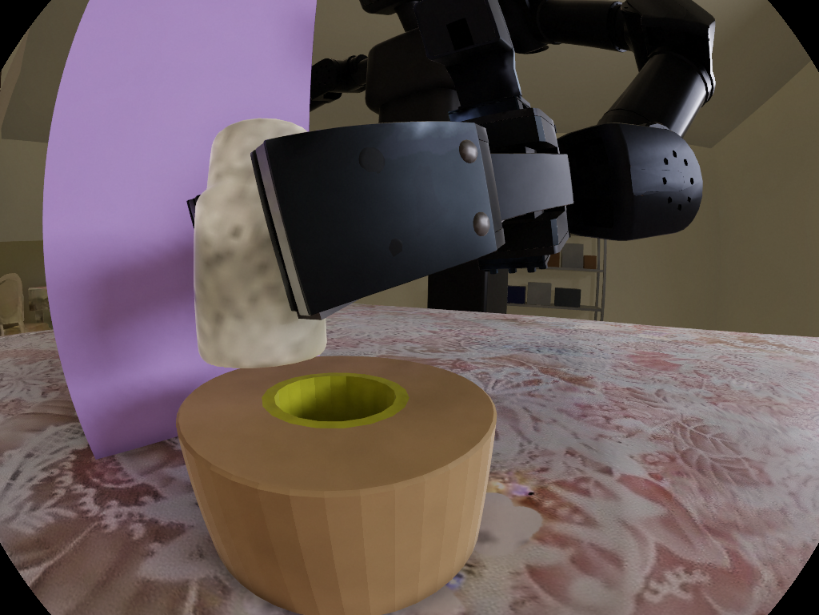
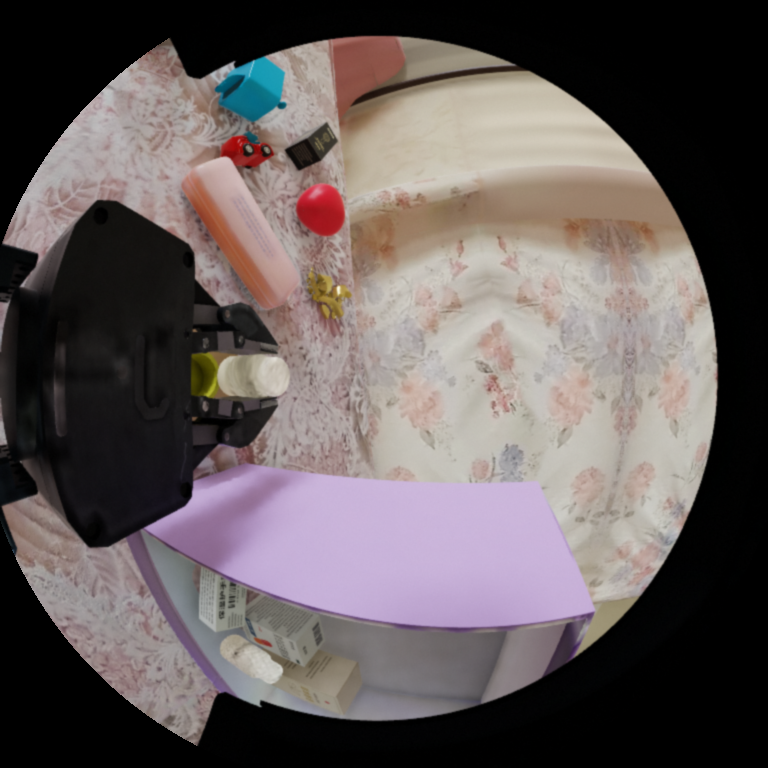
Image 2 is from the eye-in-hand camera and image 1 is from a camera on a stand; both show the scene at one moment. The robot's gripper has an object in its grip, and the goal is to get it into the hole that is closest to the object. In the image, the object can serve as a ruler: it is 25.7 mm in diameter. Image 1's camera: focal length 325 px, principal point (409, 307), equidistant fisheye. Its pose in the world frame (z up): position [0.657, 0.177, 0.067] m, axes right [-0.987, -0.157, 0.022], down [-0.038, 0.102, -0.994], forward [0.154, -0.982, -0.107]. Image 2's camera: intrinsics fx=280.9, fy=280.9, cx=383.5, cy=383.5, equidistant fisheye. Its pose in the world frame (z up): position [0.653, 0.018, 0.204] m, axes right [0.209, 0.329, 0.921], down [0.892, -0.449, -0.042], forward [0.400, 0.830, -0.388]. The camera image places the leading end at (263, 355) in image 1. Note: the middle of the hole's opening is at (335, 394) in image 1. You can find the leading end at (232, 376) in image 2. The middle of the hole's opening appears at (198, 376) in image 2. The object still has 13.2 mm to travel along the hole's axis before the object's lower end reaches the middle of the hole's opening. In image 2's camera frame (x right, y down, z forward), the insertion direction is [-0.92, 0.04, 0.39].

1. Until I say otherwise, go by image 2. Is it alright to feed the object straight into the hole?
No. Swing the object's tail end 4 deg toward the top of the picture, pivoting on its leading end. Move the object 2.1 mm toward the top of the picture and 18.5 mm nearer to the camera. Then push it straight in.
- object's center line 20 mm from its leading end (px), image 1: (258, 252)
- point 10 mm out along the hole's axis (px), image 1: (333, 355)
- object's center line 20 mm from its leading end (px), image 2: (250, 376)
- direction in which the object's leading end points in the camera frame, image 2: [-0.92, -0.03, 0.40]
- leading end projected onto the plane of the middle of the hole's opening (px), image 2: (221, 377)
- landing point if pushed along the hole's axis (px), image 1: (269, 416)
